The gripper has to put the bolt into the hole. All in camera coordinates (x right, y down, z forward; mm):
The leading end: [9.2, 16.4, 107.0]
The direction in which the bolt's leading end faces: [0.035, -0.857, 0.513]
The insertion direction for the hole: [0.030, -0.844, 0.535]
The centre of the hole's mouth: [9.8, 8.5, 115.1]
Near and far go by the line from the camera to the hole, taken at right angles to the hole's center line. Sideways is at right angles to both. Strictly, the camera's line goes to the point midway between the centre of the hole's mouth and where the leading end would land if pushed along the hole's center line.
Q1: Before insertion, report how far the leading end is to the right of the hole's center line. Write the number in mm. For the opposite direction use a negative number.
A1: 0.0

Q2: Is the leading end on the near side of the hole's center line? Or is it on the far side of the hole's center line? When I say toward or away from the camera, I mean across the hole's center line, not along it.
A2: near side

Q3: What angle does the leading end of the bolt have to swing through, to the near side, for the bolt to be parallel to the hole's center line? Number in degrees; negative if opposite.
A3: -1
